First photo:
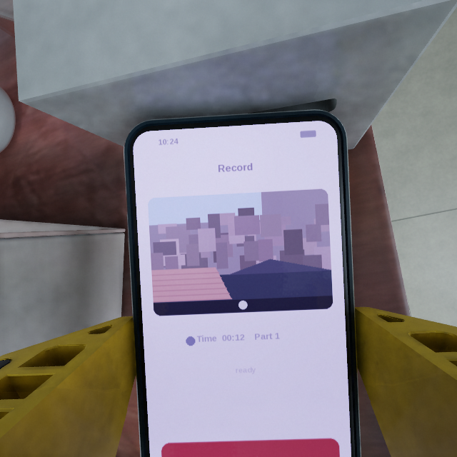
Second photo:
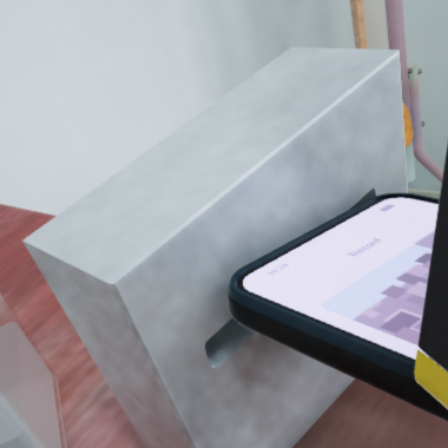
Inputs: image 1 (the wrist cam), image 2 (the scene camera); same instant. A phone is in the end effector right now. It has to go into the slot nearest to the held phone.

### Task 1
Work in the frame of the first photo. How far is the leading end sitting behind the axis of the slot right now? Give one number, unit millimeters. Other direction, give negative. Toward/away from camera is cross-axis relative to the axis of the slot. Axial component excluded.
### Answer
-9.0
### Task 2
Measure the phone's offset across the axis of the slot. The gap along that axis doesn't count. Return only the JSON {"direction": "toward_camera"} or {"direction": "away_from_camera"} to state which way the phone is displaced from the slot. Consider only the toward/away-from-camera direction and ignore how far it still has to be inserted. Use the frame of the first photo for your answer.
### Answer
{"direction": "toward_camera"}
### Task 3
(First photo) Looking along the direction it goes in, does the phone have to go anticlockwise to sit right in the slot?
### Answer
Yes
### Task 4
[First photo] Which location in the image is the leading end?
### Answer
[233, 117]
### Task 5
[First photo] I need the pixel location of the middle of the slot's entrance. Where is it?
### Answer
[228, 122]
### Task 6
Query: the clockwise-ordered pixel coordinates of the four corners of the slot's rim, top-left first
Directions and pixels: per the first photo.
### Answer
[133, 133], [338, 97], [334, 111], [148, 141]
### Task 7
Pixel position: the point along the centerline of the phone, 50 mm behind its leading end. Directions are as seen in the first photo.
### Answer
[239, 260]
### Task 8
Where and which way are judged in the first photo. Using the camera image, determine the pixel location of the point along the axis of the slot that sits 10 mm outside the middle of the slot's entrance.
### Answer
[229, 148]
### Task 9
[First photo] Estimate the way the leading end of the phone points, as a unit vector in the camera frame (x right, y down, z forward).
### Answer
[-0.05, -1.00, -0.01]
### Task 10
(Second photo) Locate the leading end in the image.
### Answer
[308, 243]
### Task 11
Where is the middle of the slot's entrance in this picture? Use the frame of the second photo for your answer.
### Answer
[299, 273]
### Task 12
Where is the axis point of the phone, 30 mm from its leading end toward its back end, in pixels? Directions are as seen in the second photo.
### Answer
[405, 274]
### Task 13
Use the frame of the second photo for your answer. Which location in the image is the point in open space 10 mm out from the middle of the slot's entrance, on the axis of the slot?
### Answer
[327, 283]
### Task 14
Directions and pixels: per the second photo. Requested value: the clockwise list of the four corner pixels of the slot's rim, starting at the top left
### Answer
[202, 345], [375, 185], [378, 214], [213, 372]
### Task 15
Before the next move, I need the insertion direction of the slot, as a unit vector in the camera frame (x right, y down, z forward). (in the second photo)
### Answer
[-0.66, -0.35, 0.67]
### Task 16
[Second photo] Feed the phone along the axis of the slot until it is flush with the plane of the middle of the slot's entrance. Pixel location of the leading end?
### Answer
[302, 242]
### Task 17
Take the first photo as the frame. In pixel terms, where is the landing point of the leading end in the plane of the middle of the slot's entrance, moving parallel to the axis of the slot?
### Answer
[232, 112]
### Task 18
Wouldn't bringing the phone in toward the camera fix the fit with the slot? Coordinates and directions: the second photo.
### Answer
No
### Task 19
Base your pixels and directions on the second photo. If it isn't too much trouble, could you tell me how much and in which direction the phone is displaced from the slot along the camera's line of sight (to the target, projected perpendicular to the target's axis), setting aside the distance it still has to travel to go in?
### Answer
3.4 mm toward the camera
